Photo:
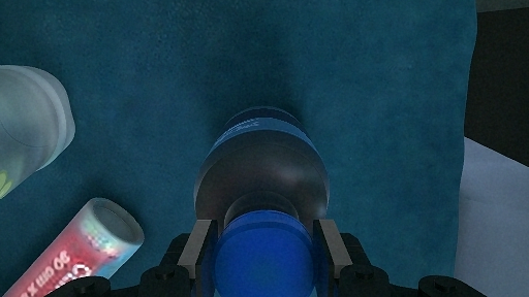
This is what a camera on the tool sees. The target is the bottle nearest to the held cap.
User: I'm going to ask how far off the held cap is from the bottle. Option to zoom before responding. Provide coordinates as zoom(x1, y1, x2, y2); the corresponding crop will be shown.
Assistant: zoom(200, 147, 350, 297)
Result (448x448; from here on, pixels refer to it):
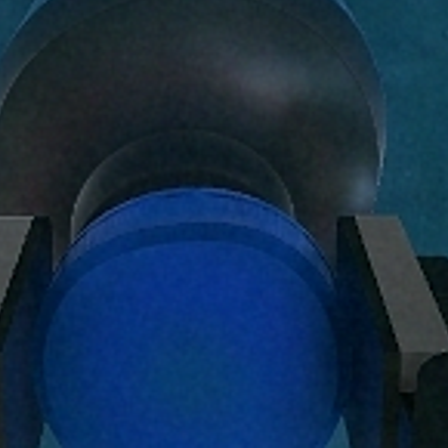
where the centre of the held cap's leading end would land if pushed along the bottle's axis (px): (192, 302)
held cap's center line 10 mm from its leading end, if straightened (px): (195, 368)
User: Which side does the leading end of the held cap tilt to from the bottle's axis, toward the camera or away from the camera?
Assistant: away
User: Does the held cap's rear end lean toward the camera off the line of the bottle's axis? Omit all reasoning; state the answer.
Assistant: yes
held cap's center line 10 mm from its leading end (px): (194, 354)
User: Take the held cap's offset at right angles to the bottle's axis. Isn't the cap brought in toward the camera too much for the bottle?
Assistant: No
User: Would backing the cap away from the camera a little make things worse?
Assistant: Yes
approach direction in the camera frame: [-0.02, -0.25, 0.97]
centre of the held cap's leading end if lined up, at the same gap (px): (185, 306)
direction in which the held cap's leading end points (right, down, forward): [-0.01, -0.08, 1.00]
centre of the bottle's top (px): (185, 285)
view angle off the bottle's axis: 27 degrees
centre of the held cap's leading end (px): (193, 324)
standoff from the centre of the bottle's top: 5 mm
